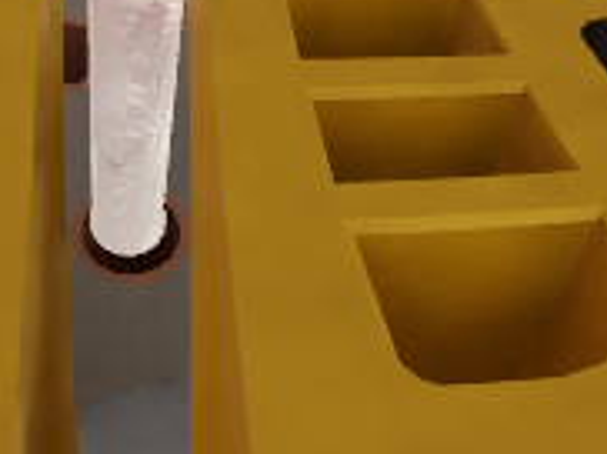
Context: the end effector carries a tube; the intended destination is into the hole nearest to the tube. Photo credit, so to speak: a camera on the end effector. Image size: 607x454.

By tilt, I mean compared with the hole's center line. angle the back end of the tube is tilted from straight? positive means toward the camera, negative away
+9°

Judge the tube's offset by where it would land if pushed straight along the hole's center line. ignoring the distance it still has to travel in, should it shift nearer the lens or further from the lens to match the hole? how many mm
further from the lens, 7.7 mm

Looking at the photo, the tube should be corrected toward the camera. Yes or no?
No
